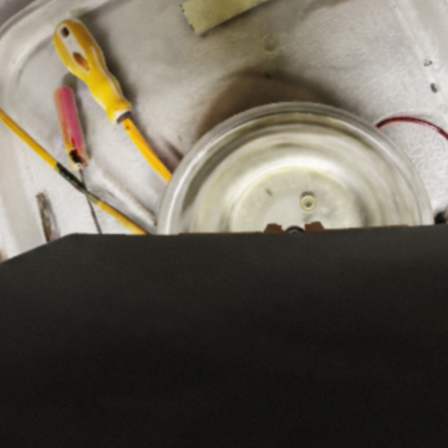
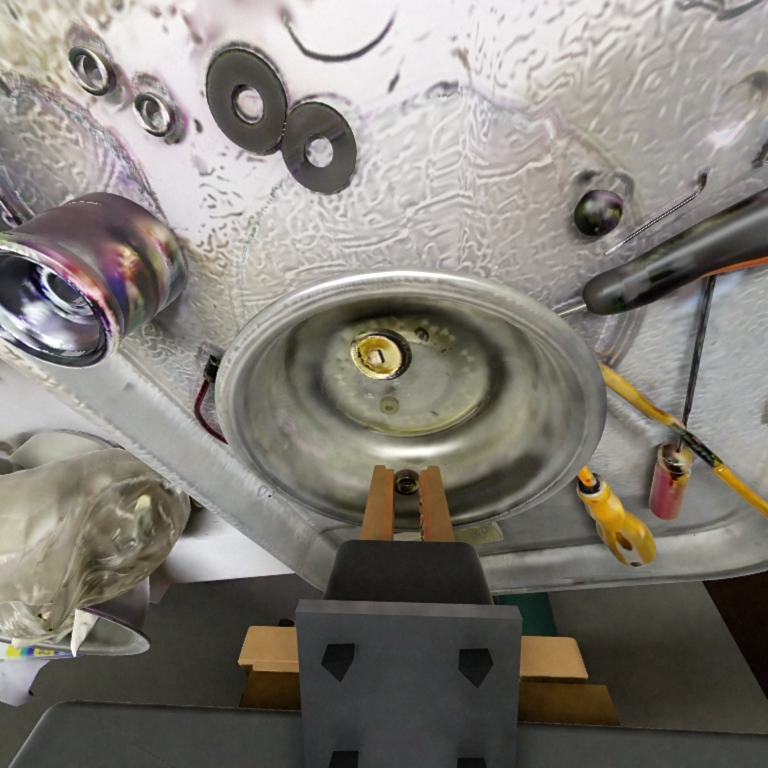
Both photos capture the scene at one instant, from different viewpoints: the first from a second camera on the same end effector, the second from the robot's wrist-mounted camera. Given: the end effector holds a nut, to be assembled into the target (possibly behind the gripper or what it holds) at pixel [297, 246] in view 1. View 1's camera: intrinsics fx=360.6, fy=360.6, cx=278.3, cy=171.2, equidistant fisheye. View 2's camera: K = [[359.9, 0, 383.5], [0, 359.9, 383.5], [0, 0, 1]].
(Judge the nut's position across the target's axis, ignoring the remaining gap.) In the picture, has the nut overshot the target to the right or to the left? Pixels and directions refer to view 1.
It has overshot to the left.
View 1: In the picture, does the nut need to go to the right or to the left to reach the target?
It needs to go to the right.
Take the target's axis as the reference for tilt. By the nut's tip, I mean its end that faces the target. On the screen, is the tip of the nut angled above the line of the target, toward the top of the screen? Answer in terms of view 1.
Yes
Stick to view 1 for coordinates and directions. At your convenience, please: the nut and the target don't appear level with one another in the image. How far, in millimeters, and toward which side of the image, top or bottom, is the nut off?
Toward the top, 6.8 mm
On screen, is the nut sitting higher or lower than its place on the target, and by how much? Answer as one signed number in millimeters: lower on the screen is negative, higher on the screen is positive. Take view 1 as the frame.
+6.8 mm
